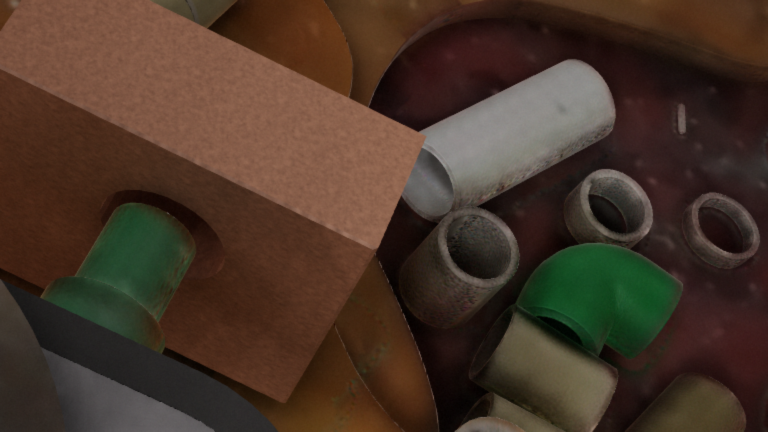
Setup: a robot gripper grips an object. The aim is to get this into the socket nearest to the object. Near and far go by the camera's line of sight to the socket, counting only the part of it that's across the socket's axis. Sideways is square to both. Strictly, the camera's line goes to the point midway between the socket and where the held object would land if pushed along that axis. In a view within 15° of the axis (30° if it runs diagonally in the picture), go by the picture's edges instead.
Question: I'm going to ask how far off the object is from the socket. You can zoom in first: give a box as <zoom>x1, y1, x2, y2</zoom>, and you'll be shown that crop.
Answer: <zoom>0, 80, 290, 370</zoom>
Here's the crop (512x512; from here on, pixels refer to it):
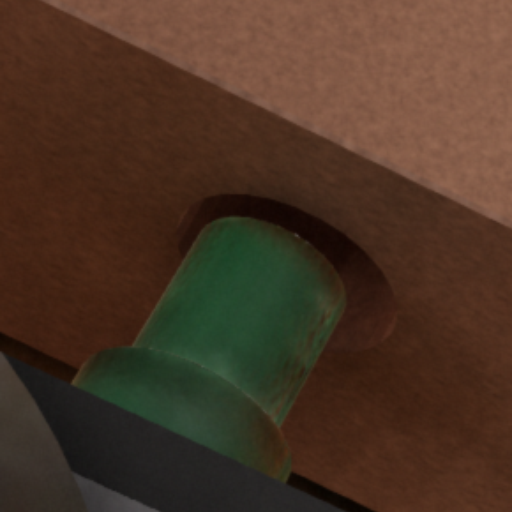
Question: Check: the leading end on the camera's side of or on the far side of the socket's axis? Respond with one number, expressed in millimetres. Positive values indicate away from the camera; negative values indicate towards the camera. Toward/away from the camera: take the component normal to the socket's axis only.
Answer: -4.9
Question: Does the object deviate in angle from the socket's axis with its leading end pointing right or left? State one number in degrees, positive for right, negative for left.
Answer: 1
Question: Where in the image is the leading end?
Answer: [273, 269]
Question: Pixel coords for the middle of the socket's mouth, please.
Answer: [286, 275]
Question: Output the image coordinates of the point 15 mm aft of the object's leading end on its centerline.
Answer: [221, 362]
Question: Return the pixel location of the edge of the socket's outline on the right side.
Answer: [392, 331]
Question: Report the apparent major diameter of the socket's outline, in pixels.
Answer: 241
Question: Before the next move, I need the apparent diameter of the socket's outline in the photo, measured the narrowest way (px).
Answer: 127
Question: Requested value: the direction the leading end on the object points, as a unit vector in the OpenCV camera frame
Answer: [0.34, -0.74, 0.59]
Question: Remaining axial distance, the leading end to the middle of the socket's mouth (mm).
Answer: 3.1 mm
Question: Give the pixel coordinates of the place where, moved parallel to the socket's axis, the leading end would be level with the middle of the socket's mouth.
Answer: [284, 250]
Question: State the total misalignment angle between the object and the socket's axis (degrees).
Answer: 1
